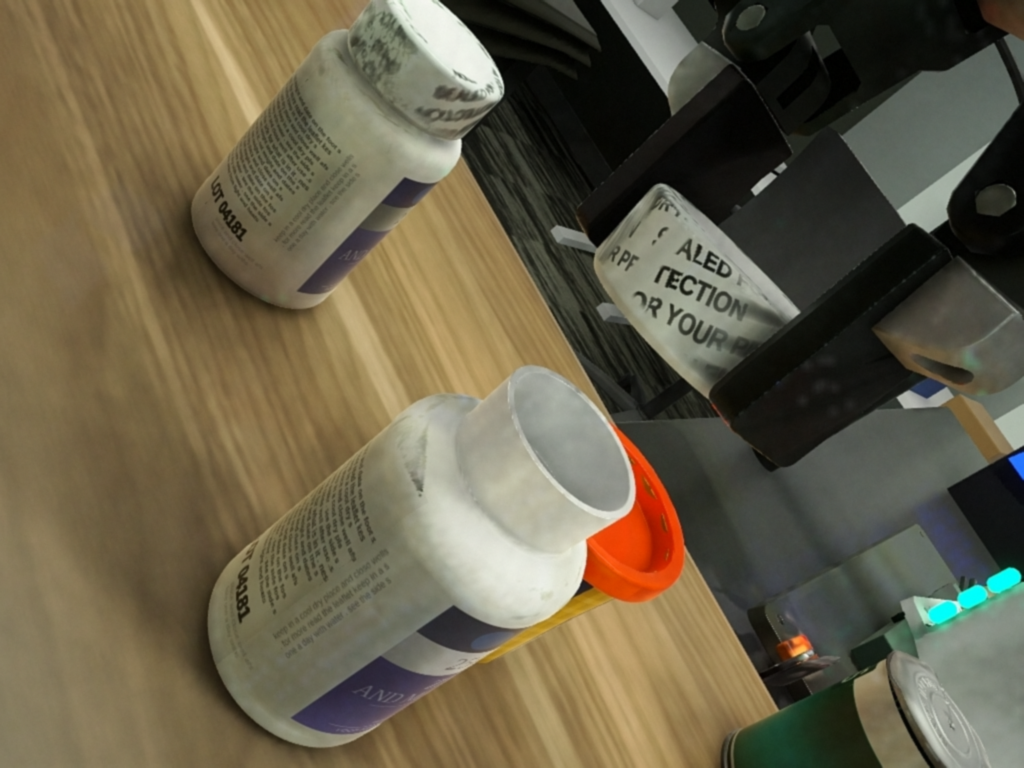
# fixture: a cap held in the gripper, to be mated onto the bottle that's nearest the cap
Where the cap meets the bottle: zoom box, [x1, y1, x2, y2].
[400, 150, 860, 610]
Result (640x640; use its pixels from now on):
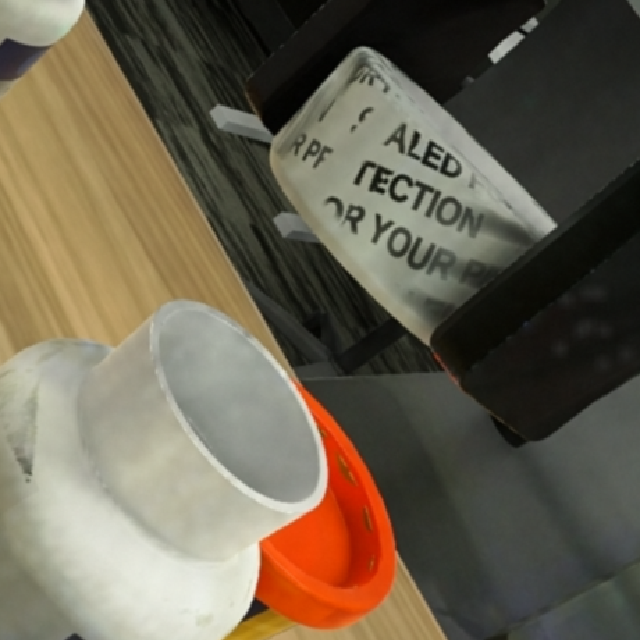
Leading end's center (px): [378, 263]
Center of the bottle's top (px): [242, 401]
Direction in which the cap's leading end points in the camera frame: [-0.67, 0.68, 0.31]
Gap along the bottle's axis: 22.6 mm
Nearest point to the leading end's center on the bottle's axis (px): [383, 298]
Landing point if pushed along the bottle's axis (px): [243, 365]
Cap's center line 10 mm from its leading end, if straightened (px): [444, 213]
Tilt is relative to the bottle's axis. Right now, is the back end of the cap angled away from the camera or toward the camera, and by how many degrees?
Away from the camera, 9.0 degrees
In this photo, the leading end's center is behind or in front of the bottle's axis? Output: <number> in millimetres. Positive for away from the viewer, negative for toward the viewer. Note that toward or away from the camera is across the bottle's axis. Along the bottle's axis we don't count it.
6.3
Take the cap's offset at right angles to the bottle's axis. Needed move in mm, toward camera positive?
6.3 mm
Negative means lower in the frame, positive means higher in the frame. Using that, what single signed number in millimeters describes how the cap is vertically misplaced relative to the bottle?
+3.6 mm
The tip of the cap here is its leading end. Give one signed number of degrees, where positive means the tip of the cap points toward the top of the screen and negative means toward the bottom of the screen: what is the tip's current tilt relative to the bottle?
-6.7
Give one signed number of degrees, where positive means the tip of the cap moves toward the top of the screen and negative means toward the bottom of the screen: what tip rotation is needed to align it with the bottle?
6.7
